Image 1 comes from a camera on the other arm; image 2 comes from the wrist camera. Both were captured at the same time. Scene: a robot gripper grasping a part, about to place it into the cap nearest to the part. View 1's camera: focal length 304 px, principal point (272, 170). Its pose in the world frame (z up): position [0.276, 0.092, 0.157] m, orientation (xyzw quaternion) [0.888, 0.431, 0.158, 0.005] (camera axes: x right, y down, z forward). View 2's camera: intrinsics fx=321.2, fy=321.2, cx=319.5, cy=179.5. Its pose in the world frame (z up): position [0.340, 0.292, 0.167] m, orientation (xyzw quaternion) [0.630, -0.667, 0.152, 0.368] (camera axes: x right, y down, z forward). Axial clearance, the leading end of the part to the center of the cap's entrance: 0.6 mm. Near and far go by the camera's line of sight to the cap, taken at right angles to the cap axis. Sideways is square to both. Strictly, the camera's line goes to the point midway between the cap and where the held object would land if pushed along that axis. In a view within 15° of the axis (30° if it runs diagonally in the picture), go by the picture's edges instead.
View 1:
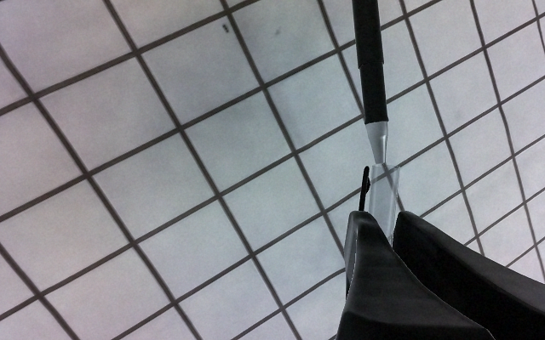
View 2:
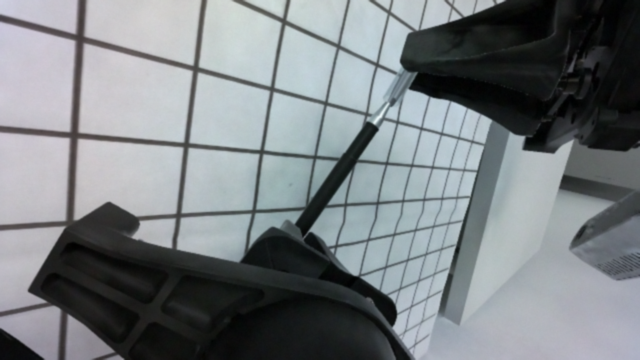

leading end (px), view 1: (380, 163)
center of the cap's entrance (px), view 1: (386, 166)
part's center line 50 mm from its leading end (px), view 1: (367, 30)
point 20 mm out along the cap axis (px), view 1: (391, 110)
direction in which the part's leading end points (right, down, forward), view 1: [0.10, 1.00, 0.00]
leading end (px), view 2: (388, 103)
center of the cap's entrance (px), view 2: (390, 101)
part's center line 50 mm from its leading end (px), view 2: (336, 176)
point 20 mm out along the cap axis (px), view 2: (373, 130)
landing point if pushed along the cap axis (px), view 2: (388, 102)
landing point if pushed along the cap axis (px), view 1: (380, 165)
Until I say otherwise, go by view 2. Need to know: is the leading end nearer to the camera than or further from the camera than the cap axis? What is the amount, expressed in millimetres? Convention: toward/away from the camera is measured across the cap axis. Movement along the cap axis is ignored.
further, 2.0 mm
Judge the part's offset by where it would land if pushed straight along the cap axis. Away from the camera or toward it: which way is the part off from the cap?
away
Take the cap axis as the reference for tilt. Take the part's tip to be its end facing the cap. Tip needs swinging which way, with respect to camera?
Away from the camera.
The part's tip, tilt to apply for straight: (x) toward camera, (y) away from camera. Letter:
y
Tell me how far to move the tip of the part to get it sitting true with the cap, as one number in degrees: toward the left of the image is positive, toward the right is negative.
4.5°
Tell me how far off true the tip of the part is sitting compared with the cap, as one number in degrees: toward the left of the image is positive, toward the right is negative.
-4.5°
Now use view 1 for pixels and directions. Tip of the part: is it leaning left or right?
Right.
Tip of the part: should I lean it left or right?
Left.
